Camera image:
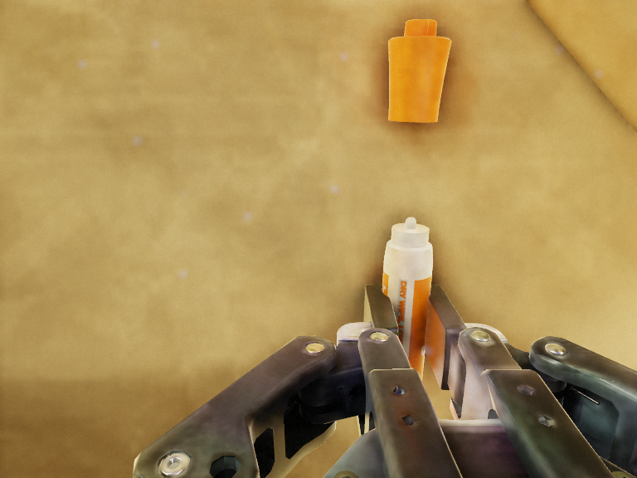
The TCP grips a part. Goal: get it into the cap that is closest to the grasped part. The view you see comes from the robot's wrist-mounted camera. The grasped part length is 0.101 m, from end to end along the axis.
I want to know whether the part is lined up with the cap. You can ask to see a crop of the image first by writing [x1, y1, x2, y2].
[230, 40, 550, 360]
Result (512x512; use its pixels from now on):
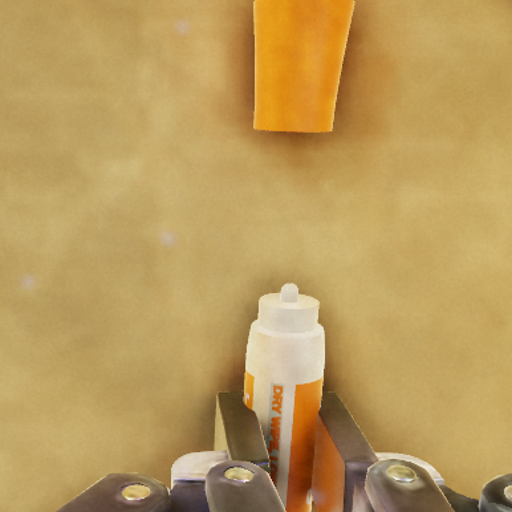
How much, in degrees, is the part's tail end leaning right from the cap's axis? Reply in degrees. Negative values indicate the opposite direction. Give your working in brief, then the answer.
Leading end at (290, 283)
30 mm back along its center line: (280, 410)
If it were straight, that would be at (278, 409)
The difference has a component of 2.5 px right
At about 4.47 px/mm, that's 2.5 / 4.47 = 0.6 mm
Its tail end leans asin(0.6 / 30) = 1° that way, so its leading end points left
=> +1
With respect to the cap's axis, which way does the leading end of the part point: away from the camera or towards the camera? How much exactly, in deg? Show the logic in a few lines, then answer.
Leading end at (290, 283)
30 mm back along its center line: (280, 410)
If it were straight, that would be at (278, 409)
The difference has a component of 0.6 px towards the camera
At about 1.9 px/mm, that's 0.6 / 1.9 = 0.3 mm
Its tail end leans asin(0.3 / 30) = 1° that way, so its leading end points away from the camera
=> 1° away
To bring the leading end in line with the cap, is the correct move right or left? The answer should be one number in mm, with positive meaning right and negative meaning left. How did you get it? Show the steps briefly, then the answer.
Leading end at (290, 283), cap at (292, 129)
Gap along the axis ≈ 32.0 mm
Pushed straight in, it lands at (304, 129)
Its miss has a component of 12.3 px right
Scale that way ≈ 5.1 px/mm
Offset = 12.3 / 5.1 = 2.4 mm
=> -2.4
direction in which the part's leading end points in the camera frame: [0.01, -0.95, -0.31]
